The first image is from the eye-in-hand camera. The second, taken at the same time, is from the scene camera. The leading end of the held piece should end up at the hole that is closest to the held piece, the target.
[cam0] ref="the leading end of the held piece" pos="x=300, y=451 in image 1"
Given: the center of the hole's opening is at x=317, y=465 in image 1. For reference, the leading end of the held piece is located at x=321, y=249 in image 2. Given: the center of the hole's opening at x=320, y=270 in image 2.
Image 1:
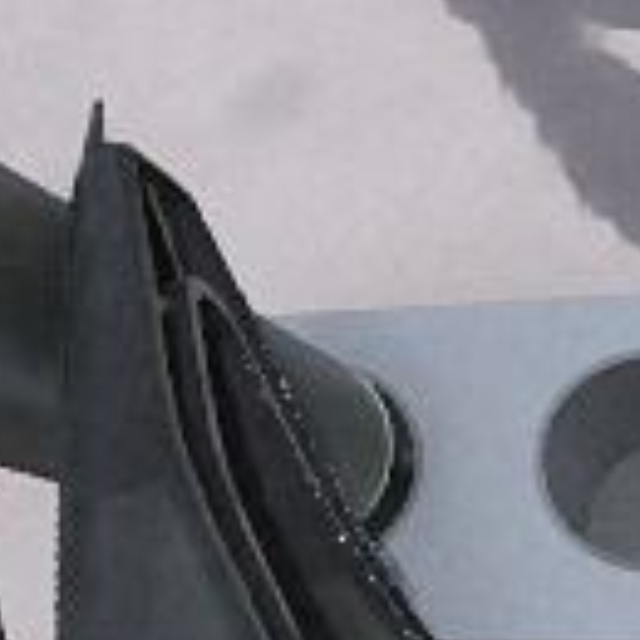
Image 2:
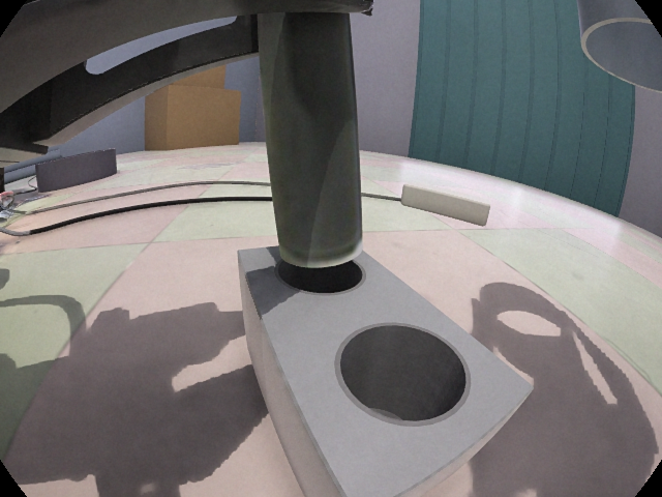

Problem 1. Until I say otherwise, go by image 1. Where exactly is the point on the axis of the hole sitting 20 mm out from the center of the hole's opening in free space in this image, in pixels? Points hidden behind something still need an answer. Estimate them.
x=264, y=414

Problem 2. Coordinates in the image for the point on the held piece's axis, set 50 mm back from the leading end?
x=99, y=364

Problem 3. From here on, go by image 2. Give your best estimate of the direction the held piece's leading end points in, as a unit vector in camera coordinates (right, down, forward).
[0.07, 0.92, 0.40]

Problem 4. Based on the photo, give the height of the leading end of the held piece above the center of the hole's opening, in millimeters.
6.5 mm

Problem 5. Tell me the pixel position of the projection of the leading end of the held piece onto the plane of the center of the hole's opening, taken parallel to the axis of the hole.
x=319, y=269

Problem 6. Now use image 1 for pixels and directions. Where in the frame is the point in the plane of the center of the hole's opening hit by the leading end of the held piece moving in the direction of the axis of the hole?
x=316, y=466

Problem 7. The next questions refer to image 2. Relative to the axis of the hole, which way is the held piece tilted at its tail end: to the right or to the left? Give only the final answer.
left

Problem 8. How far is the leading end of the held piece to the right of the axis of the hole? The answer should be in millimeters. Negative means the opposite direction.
-0.1

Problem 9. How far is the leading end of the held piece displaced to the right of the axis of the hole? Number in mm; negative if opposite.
-0.1

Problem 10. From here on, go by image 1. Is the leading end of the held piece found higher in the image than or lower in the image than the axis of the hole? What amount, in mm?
lower, 0.1 mm
